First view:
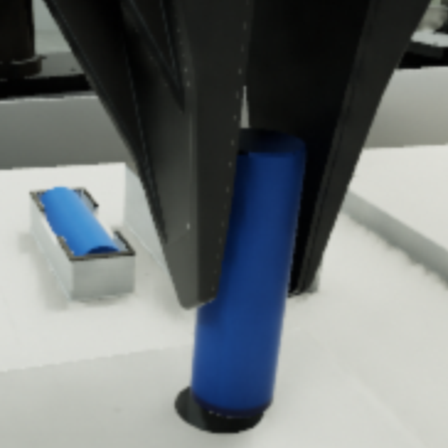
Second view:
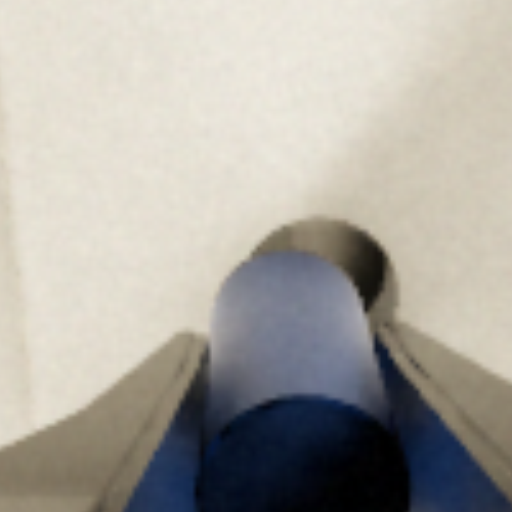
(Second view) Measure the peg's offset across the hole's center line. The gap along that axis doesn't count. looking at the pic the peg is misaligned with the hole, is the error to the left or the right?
to the left
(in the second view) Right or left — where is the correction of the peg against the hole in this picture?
Right
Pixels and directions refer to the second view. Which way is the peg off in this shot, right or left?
It's off to the left.
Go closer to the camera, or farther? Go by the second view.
Closer.
